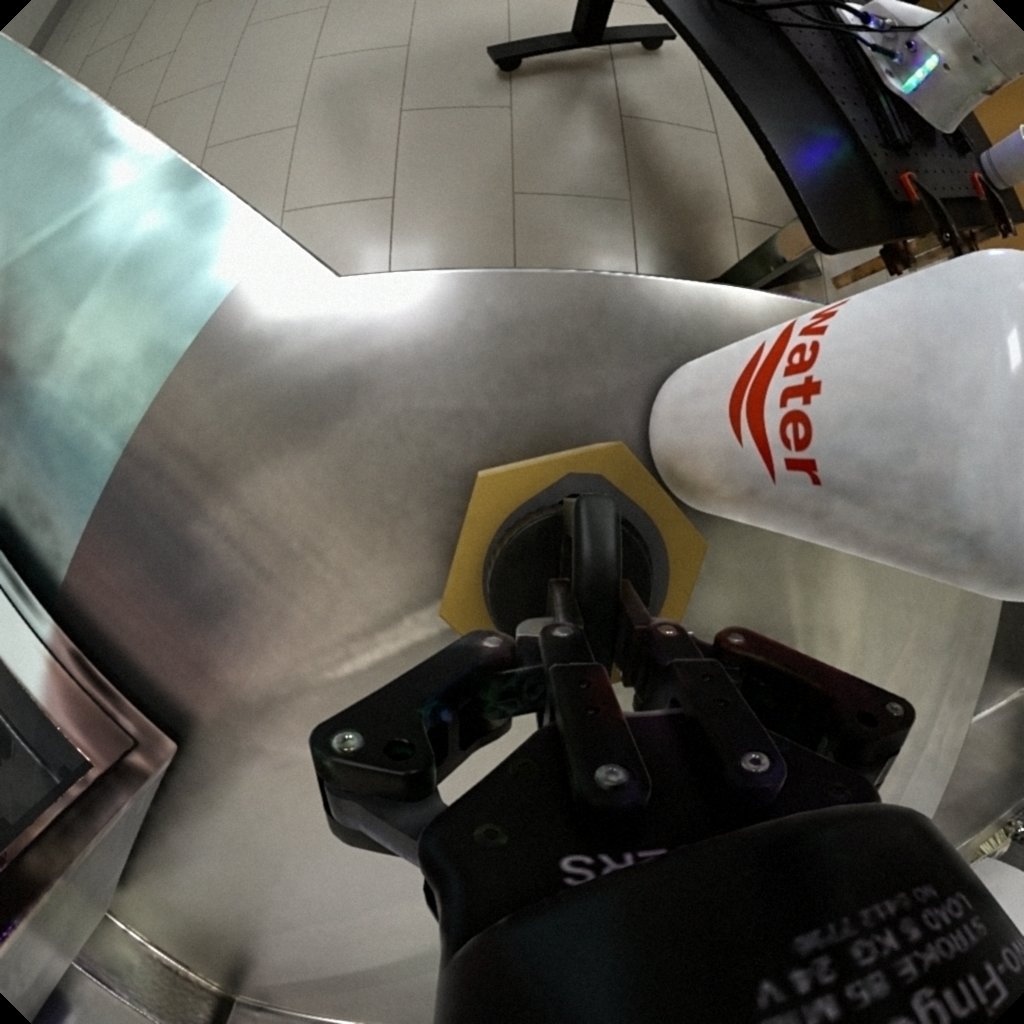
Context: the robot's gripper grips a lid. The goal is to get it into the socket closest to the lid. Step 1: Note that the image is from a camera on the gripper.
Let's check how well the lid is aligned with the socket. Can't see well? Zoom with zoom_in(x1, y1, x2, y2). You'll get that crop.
zoom_in(390, 390, 750, 750)
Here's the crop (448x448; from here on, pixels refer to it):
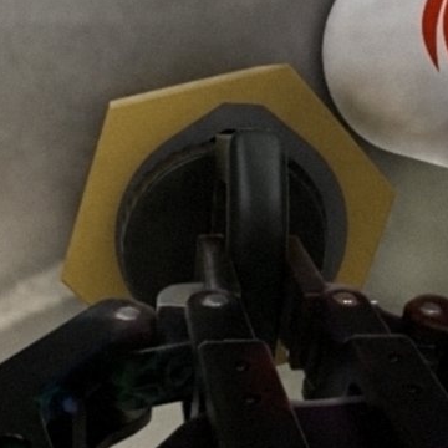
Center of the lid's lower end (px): (217, 236)
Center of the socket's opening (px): (235, 237)
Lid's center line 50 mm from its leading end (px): (244, 282)
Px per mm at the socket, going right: 2.7
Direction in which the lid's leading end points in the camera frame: [-0.05, -0.13, 0.99]
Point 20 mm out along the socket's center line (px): (246, 253)
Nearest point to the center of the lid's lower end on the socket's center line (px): (235, 238)

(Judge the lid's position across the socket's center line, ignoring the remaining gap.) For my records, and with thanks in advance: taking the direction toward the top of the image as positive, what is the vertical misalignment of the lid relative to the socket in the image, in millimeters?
+1.0 mm

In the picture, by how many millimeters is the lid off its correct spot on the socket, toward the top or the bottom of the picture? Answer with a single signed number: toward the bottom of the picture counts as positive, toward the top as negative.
-1.0 mm

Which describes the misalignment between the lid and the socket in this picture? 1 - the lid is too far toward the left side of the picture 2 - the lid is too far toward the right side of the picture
1

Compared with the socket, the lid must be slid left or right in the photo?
Right
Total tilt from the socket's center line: 1°
